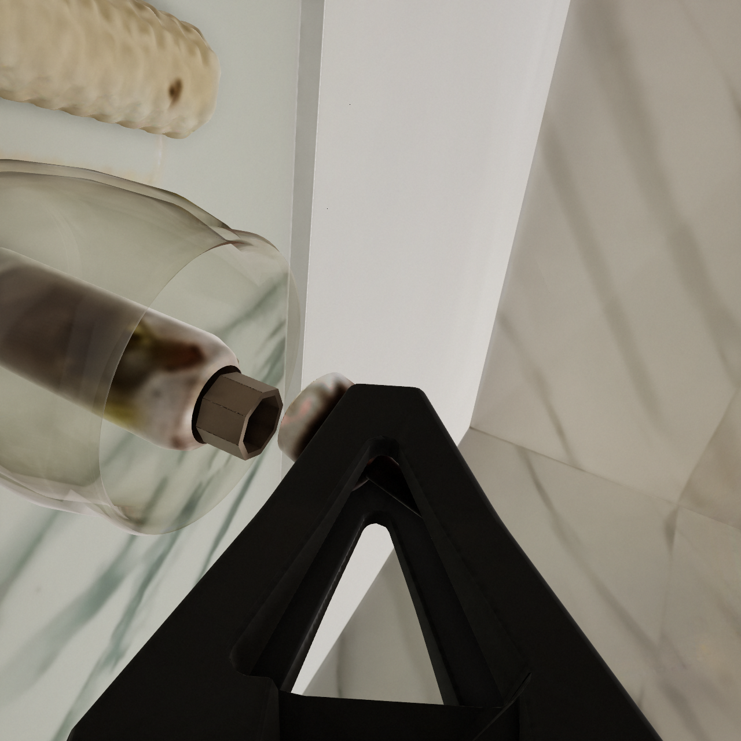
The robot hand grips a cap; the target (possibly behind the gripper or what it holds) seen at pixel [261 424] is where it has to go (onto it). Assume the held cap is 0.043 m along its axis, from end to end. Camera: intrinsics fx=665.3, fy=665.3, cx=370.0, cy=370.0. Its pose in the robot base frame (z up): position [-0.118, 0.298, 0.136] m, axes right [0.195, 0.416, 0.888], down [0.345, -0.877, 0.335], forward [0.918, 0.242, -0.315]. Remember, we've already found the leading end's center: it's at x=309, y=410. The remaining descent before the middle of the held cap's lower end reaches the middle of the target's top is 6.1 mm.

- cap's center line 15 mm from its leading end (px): x=361, y=452
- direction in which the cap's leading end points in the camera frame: [-0.73, -0.54, 0.42]
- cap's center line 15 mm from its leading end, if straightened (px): x=373, y=436
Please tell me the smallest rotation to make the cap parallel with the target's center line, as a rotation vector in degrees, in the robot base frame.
[-16, 3, 0]
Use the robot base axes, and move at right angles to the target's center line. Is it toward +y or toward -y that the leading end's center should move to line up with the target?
-y
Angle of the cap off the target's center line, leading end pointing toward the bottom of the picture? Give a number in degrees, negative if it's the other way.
-15
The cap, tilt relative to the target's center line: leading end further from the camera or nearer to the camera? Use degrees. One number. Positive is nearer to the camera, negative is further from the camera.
-5
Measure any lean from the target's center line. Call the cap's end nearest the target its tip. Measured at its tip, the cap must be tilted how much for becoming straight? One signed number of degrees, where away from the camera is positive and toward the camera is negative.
-5°
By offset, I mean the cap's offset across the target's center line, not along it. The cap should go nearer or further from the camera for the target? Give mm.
Nearer, 5.8 mm.
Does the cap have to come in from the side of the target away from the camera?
Yes
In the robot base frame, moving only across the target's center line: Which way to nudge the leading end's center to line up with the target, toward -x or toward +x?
-x
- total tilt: 16 degrees
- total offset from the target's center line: 8.7 mm
